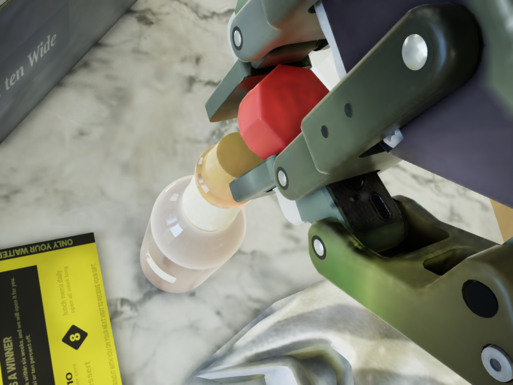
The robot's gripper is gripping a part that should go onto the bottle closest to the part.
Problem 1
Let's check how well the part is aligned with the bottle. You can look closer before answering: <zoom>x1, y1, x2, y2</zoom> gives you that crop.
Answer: <zoom>160, 40, 370, 250</zoom>
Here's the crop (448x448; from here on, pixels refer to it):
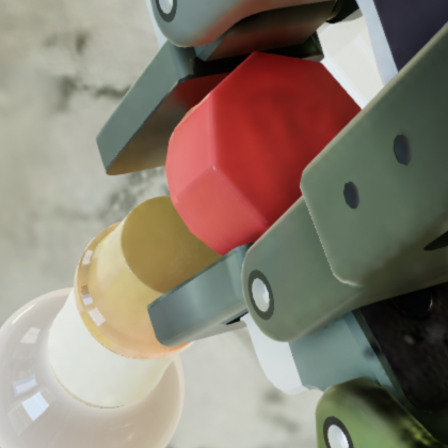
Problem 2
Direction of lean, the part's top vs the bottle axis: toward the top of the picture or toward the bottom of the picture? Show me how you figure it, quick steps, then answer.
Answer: Bottom at (245, 178)
10 mm back along its center line: (278, 152)
If it were straight, that would be at (269, 142)
The difference has a component of 8.0 px toward the bottom of the picture
At about 6.93 px/mm, that's 8.0 / 6.93 = 1.2 mm
Its top leans asin(1.2 / 10) = 7° that way, so its bottom points toward the top of the picture
Final answer: down
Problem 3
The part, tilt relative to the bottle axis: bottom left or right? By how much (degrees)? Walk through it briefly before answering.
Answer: Bottom at (245, 178)
10 mm back along its center line: (278, 152)
If it were straight, that would be at (269, 142)
The difference has a component of 9.6 px right
At about 7.46 px/mm, that's 9.6 / 7.46 = 1.3 mm
Its top leans asin(1.3 / 10) = 7° that way, so its bottom points left
Final answer: left, 7 degrees
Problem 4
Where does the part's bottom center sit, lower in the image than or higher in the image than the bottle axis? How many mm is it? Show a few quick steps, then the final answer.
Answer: Bottom at (245, 178), bottle at (174, 244)
Gap along the axis ≈ 33.5 mm
Pushed straight on, it lands at (182, 269)
Its miss has a component of 23.9 px toward the bottom of the picture
Scale that way ≈ 5.57 px/mm
Offset = 23.9 / 5.57 = 4.3 mm
Final answer: lower, 4.3 mm
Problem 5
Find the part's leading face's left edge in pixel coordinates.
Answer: (164, 162)
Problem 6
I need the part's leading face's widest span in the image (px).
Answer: 173 px
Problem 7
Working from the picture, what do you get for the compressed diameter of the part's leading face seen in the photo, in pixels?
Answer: 146 px
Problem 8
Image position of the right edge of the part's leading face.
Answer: (321, 192)
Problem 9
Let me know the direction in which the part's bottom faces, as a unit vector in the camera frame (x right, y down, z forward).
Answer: [-0.40, 0.20, 0.90]
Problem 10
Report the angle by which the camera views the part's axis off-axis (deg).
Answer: 32 degrees
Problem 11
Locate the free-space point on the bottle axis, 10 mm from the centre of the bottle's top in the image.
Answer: (189, 219)
